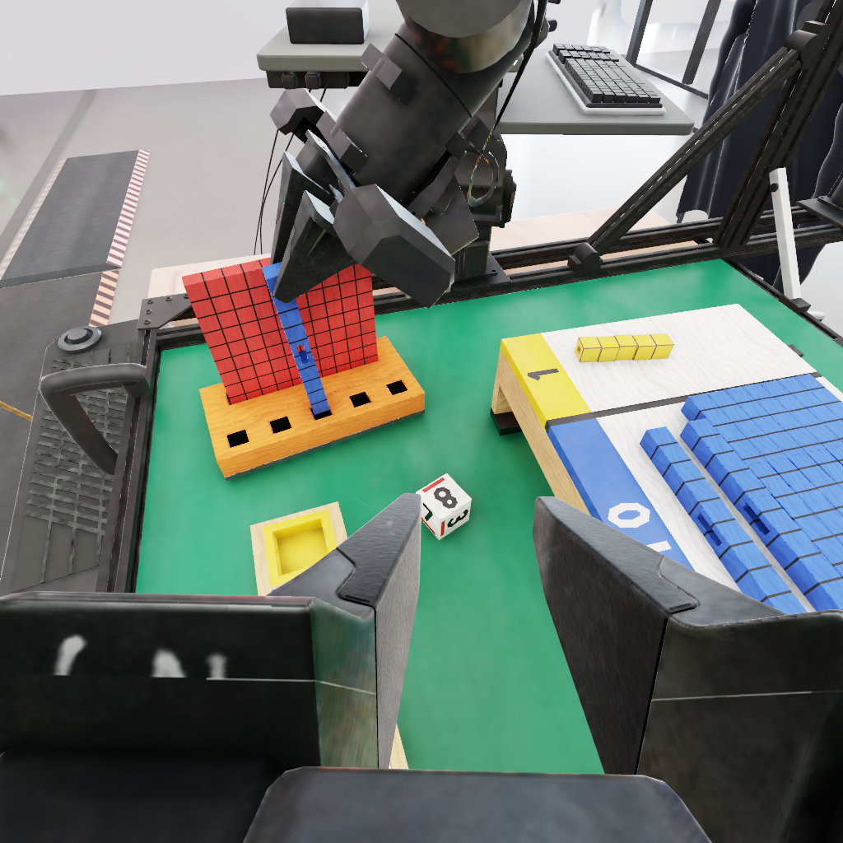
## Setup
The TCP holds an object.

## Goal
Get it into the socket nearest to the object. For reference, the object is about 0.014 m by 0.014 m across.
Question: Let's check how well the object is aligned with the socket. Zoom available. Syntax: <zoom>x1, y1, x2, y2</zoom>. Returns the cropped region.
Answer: <zoom>260, 350, 360, 450</zoom>
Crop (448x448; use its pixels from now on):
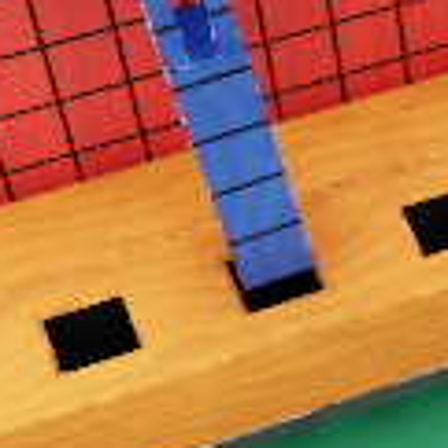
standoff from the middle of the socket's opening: 3.3 mm
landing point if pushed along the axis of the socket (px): [272, 265]
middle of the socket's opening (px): [274, 272]
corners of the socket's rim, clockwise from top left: [220, 258], [301, 233], [327, 287], [245, 313]
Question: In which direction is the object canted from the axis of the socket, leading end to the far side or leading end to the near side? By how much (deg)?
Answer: far side, 4°
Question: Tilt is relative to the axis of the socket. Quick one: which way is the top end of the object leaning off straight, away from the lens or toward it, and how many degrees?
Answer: Toward the lens, 4°
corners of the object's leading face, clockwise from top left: [225, 240], [294, 216], [315, 267], [245, 291]
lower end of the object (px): [270, 253]
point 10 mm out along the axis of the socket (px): [266, 236]
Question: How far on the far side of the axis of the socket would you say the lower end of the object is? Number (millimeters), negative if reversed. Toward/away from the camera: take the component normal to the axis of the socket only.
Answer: 2.1
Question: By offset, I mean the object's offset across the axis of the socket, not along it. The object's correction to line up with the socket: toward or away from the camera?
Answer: Toward
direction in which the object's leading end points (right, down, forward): [0.05, 0.60, 0.80]
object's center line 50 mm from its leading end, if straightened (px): [227, 57]
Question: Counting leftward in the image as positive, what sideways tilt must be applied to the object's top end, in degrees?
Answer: -4°
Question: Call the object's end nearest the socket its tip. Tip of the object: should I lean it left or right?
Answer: Left.
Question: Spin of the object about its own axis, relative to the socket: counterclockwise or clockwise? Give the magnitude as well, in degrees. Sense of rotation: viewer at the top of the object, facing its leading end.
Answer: clockwise, 2°
